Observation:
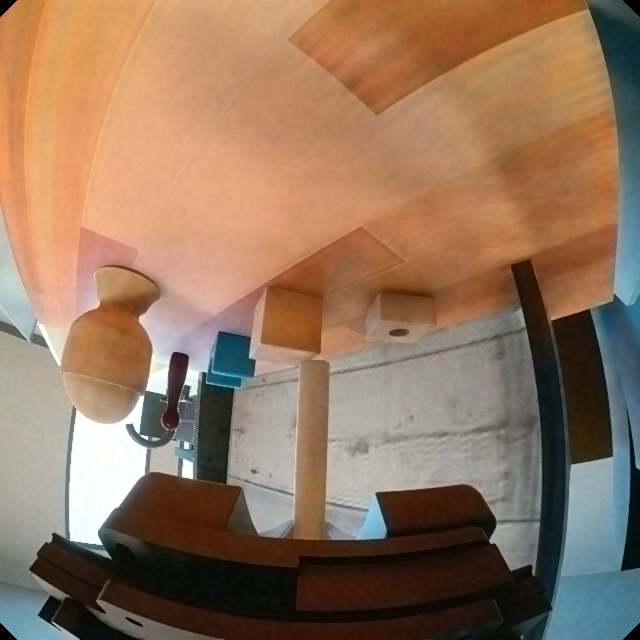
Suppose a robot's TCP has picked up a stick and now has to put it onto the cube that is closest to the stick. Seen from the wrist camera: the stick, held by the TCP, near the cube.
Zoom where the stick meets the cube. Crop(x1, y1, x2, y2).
crop(190, 260, 450, 520)
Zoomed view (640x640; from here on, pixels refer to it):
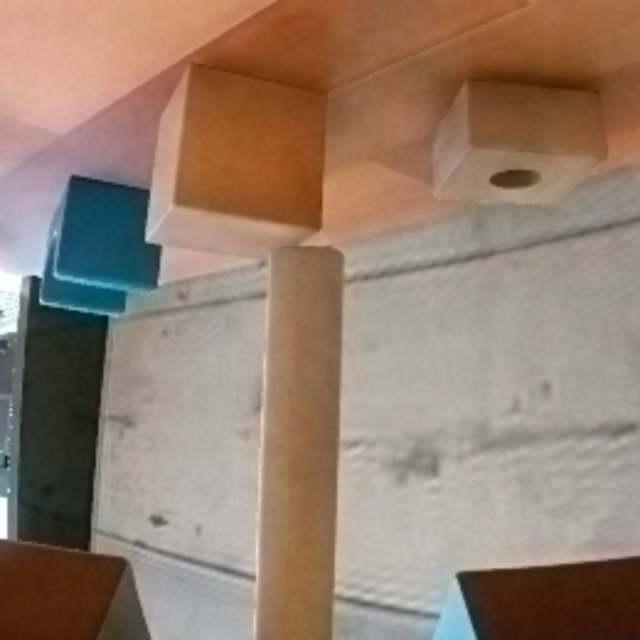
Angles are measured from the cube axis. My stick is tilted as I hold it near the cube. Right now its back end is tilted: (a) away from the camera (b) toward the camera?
a
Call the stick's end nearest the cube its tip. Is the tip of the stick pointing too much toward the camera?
Yes
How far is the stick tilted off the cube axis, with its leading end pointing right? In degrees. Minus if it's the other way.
-1
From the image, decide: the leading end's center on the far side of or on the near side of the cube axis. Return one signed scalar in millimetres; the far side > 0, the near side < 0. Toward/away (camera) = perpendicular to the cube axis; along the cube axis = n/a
4.2
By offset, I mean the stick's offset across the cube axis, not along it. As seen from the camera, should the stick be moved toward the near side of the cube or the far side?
near
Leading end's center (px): (306, 253)
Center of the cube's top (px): (227, 238)
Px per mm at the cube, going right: 5.0
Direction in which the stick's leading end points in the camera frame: [0.02, -0.94, 0.34]
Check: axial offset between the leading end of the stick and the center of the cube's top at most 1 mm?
Yes
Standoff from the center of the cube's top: 0.9 mm
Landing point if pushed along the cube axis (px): (307, 248)
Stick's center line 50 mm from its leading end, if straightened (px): (295, 499)
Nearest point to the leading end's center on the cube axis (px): (227, 242)
